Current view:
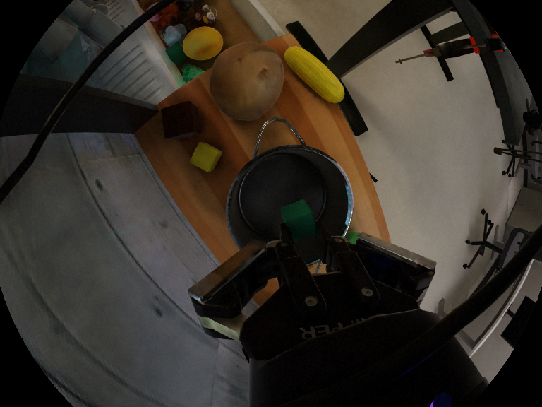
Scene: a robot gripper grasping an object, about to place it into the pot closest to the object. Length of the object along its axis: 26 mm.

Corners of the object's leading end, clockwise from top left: (279,207), (303,198), (310,219), (287,228)
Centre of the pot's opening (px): (294,213)
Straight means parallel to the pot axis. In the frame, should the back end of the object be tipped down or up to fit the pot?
up
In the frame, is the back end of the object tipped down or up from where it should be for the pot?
down
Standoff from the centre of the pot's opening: 2 mm
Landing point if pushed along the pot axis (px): (295,213)
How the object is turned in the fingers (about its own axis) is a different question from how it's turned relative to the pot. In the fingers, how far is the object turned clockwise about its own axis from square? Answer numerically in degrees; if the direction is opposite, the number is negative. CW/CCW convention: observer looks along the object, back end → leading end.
-19.5
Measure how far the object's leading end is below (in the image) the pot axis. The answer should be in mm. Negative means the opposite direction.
-1
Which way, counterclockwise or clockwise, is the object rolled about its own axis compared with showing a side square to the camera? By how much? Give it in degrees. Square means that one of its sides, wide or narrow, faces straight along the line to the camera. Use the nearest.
Clockwise, 5.0 degrees
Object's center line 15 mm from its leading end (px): (299,221)
